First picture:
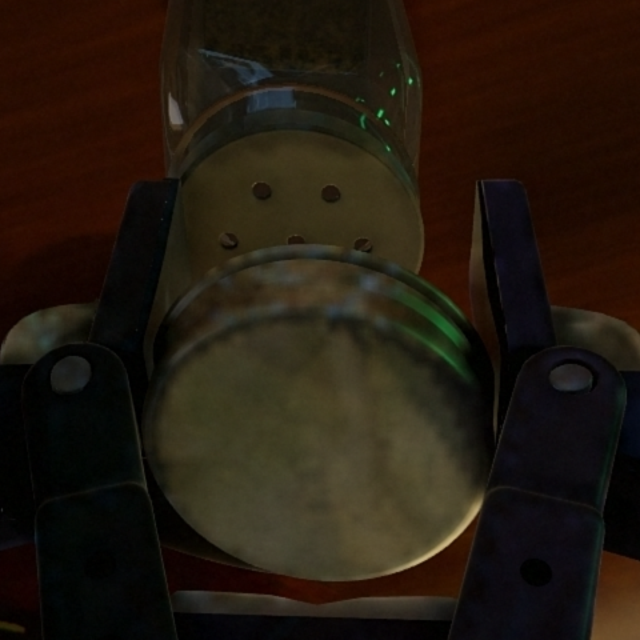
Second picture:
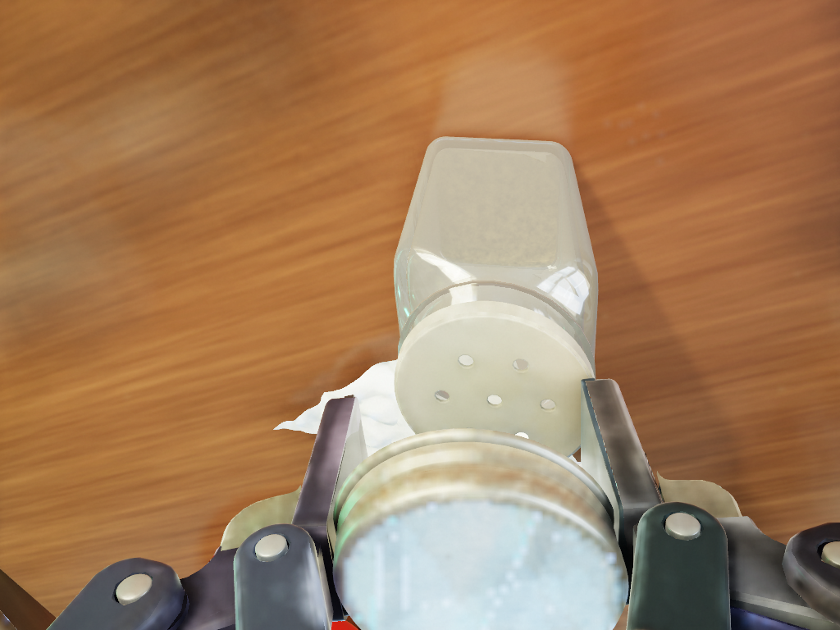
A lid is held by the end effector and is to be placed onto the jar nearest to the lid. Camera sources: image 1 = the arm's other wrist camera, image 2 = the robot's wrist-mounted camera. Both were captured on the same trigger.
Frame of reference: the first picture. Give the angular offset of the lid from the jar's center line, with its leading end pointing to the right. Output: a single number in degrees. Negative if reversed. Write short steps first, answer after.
Leading end at (323, 391)
10 mm back along its center line: (322, 443)
If it were straight, that would be at (329, 444)
The difference has a component of 7.3 px to the left
At about 7.99 px/mm, that's 7.3 / 7.99 = 0.9 mm
Its rear end leans asin(0.9 / 10) = 5° that way, so its leading end points to the right
Final answer: +5

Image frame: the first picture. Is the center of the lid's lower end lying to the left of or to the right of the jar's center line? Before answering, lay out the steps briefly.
Leading end at (323, 391), jar at (295, 245)
Gap along the axis ≈ 33.9 mm
Pushed straight on, it lands at (307, 247)
Its miss has a component of 12.5 px to the right
Scale that way ≈ 6.32 px/mm
Offset = 12.5 / 6.32 = 2.0 mm
Final answer: right

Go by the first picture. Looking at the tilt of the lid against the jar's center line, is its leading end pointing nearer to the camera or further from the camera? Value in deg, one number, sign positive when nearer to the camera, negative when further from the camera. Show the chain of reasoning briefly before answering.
If it were straight, the lid would be seen about 42° from end-on
It's seen about 40° from end-on
Its rear end leans 42 - 40 = 2° nearer to the camera, so its leading end points further from the camera
Final answer: -2

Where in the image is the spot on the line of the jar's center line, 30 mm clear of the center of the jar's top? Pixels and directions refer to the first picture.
(306, 369)

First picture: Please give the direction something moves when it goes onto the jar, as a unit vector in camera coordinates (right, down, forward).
[-0.05, -0.50, 0.86]

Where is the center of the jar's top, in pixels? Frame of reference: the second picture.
(495, 400)

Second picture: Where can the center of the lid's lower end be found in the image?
(475, 532)

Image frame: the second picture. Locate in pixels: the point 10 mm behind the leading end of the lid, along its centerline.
(477, 585)

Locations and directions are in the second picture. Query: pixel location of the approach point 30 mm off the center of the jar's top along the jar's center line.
(488, 516)

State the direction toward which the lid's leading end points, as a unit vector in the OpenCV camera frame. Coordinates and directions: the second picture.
[0.03, -0.56, 0.83]

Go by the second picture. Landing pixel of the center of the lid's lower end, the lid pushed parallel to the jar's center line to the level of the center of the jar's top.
(485, 399)

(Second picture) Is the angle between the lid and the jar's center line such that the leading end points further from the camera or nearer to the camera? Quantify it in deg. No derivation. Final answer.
1° nearer

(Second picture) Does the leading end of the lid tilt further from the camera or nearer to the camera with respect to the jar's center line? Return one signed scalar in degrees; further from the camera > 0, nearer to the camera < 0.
-1
